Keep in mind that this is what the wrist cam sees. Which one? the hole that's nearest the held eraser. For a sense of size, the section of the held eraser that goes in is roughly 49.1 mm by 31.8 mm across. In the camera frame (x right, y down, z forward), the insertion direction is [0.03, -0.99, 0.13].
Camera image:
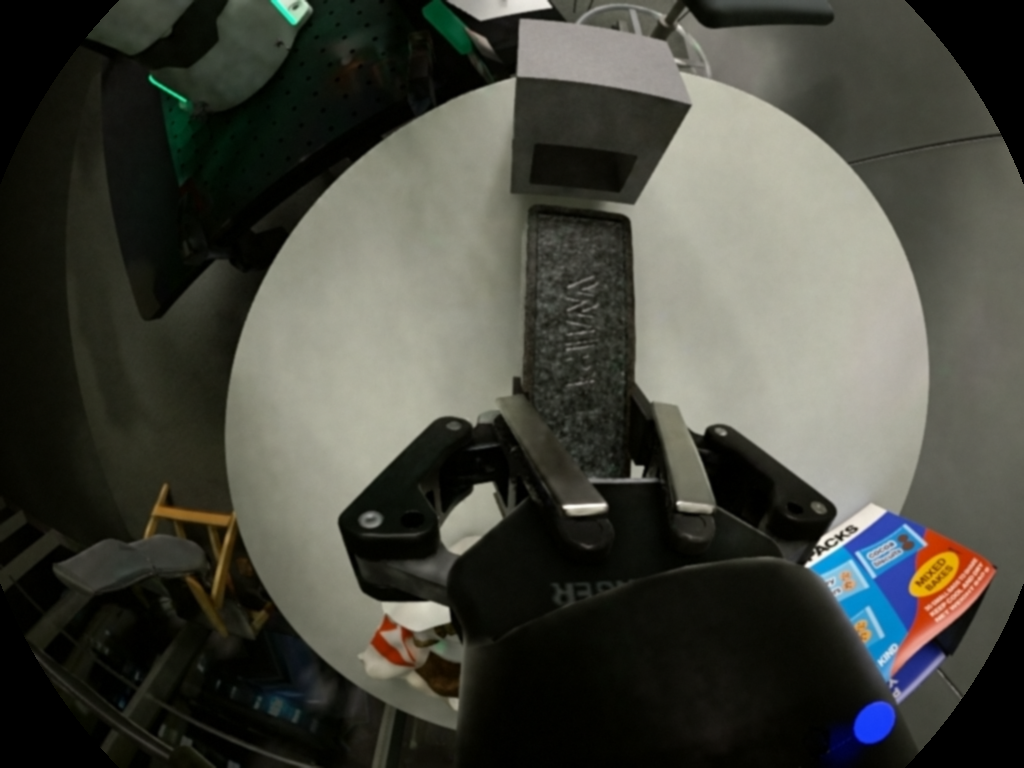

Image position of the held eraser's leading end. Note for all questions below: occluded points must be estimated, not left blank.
(573, 221)
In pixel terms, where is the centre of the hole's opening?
(581, 169)
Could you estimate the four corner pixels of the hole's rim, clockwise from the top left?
(534, 142), (638, 155), (620, 193), (529, 184)
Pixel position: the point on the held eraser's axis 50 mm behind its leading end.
(574, 319)
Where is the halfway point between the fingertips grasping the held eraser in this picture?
(571, 397)
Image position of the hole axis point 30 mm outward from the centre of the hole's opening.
(584, 216)
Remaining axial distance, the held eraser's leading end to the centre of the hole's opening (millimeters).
27.3 mm
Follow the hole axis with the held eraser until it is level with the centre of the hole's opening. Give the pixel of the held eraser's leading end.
(571, 179)
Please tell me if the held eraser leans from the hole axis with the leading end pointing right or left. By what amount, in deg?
right, 1 degree
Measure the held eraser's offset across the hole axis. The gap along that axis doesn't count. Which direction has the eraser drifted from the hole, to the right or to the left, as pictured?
It has drifted to the left.
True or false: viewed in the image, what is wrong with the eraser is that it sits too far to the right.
False
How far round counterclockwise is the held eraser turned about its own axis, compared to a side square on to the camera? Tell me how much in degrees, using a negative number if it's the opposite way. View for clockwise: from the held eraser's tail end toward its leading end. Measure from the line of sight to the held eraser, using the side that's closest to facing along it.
-13
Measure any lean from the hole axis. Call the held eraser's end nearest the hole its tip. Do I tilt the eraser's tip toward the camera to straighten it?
No.
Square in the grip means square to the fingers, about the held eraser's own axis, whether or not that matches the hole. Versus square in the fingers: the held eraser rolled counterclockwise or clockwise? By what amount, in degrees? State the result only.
clockwise, 2 degrees
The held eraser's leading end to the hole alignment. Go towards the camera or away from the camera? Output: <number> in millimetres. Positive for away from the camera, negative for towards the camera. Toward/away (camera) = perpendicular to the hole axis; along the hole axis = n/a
-8.2
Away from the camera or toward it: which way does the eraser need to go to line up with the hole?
toward
